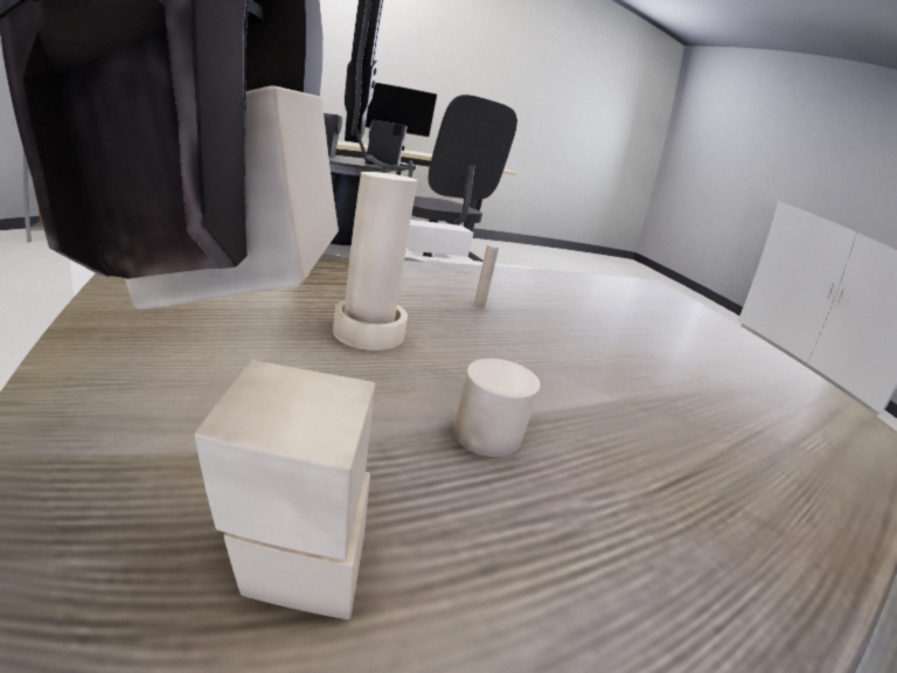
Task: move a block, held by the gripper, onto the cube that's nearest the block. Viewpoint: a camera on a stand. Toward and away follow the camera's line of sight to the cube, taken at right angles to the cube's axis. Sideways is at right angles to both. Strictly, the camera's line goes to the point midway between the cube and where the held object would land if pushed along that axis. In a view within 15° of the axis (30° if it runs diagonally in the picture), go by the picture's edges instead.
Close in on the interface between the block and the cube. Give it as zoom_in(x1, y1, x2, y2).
zoom_in(30, 190, 430, 590)
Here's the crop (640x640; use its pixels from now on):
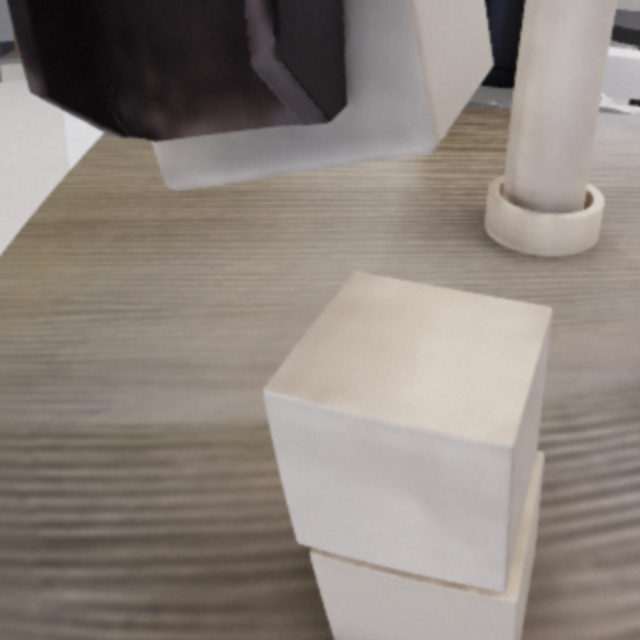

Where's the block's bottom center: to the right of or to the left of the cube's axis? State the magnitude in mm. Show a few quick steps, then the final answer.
Bottom at (340, 124), cube at (419, 343)
Gap along the axis ≈ 27.4 mm
Pushed straight on, it lands at (345, 334)
Its miss has a component of 73.8 px to the left
Scale that way ≈ 7.8 px/mm
Offset = 73.8 / 7.8 = 9.5 mm
So: Left, 9.5 mm

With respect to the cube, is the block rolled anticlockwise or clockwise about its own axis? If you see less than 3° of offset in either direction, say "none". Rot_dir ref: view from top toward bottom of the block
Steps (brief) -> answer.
Across its bottom, its midline runs from (227, 144) to (472, 105)
Matched to the cube, that would run from (231, 141) to (470, 108)
So it's rolled about 4° anticlockwise
So: Anticlockwise

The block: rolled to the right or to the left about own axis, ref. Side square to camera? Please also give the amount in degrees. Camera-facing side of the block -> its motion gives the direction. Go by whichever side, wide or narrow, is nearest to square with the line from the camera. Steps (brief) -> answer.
Across its bottom, its midline runs from (227, 144) to (472, 105)
Square to the camera, that would run from (210, 164) to (471, 89)
So it's rolled about 26° to the left
So: Left, 26°

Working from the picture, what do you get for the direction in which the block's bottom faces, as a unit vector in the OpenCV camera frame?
[0.08, 0.88, 0.47]

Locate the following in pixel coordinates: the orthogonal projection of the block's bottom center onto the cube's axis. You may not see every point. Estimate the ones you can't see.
(425, 133)
